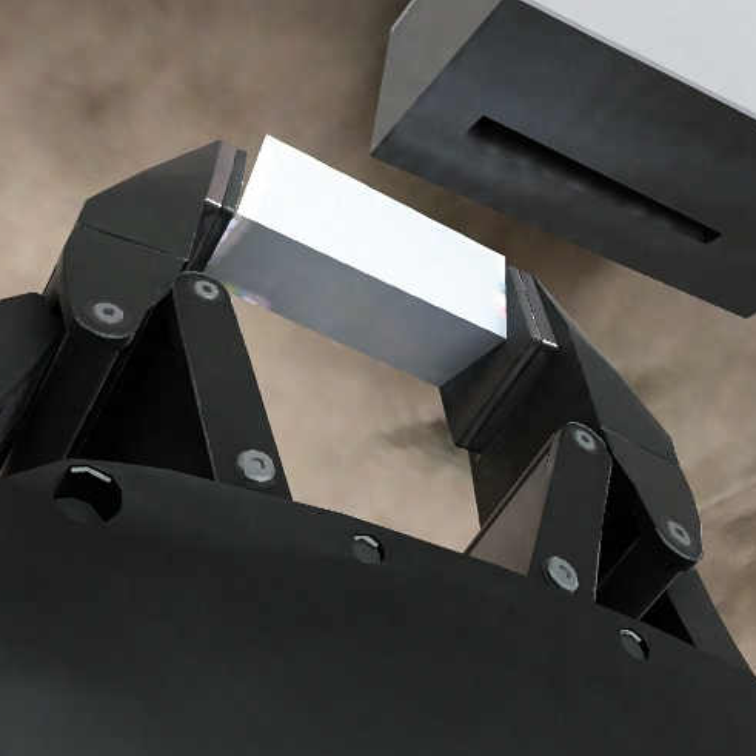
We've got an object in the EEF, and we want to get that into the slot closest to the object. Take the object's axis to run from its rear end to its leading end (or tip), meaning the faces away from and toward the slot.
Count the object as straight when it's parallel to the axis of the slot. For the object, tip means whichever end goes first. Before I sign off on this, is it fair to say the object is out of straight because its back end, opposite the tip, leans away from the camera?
No

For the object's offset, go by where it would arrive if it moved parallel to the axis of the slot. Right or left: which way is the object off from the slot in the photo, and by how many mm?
Left, 36.4 mm

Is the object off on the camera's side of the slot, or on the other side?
the camera's side

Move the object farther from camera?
Yes

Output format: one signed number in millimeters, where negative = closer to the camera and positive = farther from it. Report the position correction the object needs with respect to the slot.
6.9
